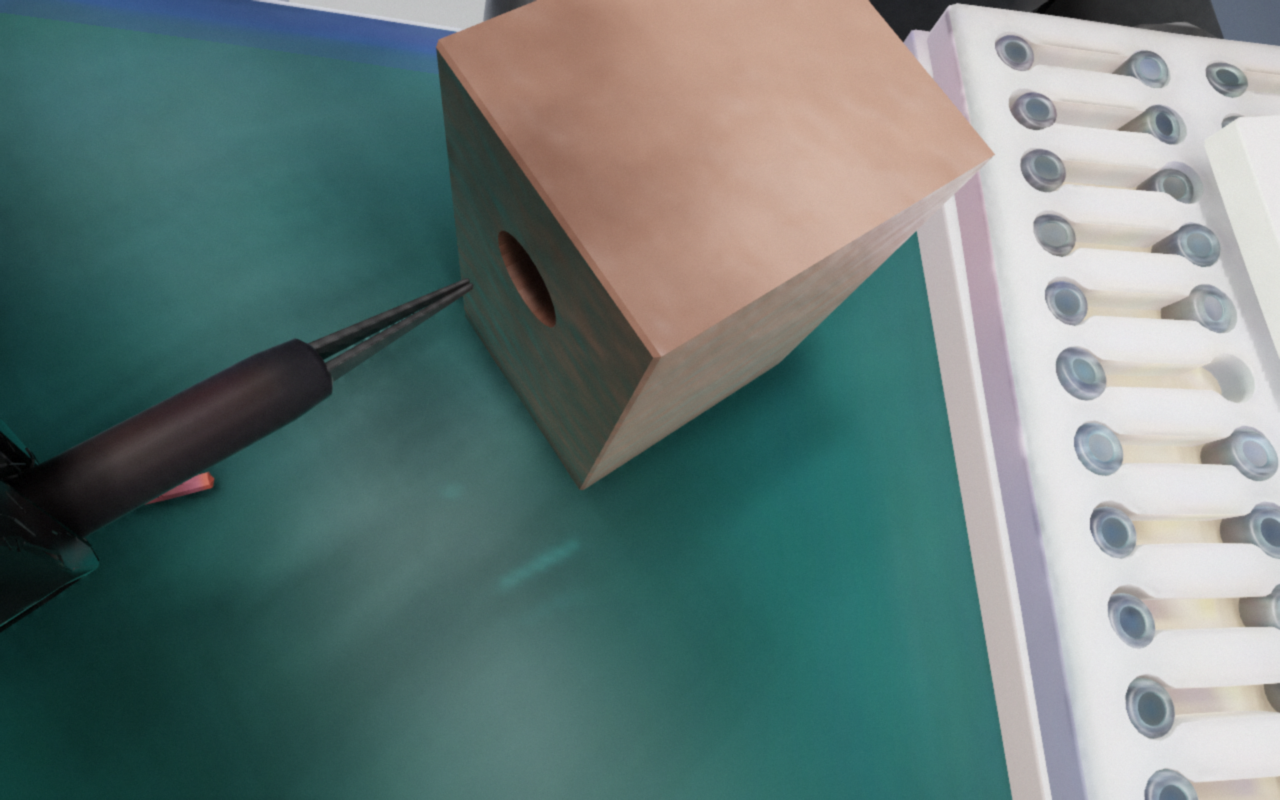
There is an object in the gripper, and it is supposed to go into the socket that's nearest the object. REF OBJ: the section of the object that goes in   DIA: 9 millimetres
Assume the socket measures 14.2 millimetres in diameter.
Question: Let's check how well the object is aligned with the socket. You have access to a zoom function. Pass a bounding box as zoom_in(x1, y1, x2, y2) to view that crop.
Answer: zoom_in(240, 60, 710, 530)
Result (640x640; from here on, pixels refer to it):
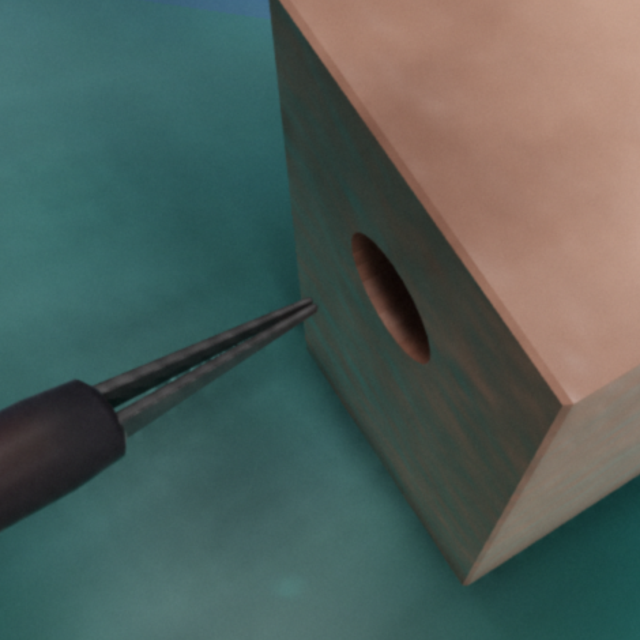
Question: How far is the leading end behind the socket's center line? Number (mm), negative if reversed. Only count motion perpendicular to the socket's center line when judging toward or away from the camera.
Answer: 4.6
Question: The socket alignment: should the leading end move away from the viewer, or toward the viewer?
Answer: Toward
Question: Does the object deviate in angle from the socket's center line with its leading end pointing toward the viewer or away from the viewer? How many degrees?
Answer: 9° away
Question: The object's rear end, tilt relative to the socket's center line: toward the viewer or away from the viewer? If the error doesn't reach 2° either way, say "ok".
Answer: Toward
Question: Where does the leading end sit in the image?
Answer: (314, 303)
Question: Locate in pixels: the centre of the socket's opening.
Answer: (390, 299)
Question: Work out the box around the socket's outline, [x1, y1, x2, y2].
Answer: [351, 232, 430, 364]
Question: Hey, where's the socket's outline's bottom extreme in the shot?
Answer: (425, 364)
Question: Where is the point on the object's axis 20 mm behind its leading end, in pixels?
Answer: (130, 401)
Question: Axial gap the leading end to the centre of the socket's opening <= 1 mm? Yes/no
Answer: No
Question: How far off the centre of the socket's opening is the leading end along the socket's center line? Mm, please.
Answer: 5.8 mm
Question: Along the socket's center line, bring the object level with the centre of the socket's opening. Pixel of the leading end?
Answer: (364, 277)
